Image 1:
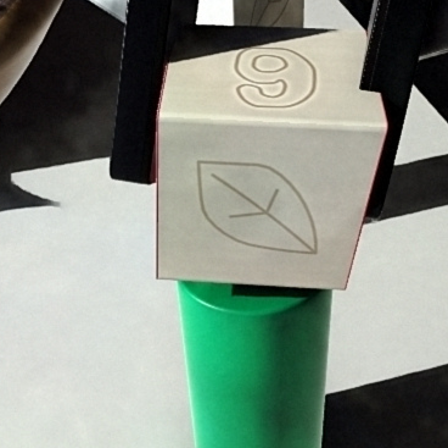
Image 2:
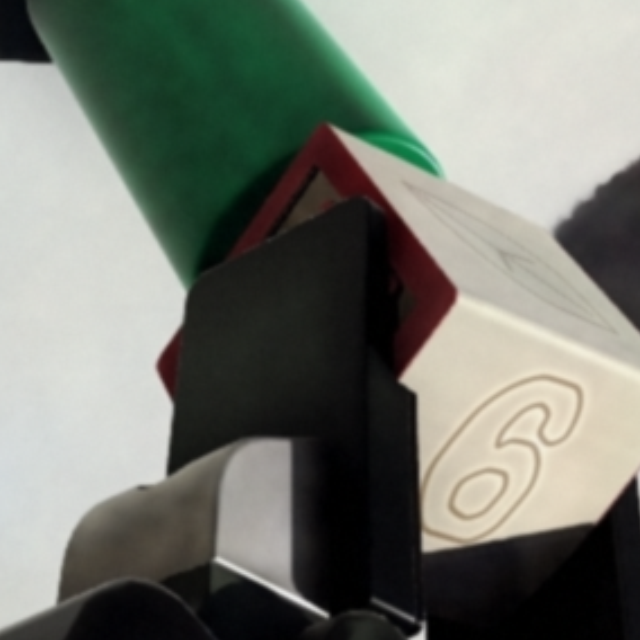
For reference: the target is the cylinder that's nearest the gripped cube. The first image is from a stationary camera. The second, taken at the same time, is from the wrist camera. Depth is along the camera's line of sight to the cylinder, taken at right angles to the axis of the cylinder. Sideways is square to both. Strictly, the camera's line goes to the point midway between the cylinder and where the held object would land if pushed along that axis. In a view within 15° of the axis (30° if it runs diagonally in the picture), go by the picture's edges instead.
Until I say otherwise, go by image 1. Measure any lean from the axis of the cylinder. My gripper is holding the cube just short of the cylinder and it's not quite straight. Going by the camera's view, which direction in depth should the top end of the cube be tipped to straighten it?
Away from the camera
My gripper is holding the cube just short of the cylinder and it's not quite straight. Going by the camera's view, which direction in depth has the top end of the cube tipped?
Toward the camera
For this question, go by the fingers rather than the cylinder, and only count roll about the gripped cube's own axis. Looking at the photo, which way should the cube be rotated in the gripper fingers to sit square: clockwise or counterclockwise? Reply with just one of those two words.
clockwise
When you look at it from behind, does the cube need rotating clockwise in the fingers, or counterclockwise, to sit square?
clockwise
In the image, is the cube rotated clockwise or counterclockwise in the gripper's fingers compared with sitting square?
counterclockwise
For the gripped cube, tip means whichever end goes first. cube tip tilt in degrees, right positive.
-6.4
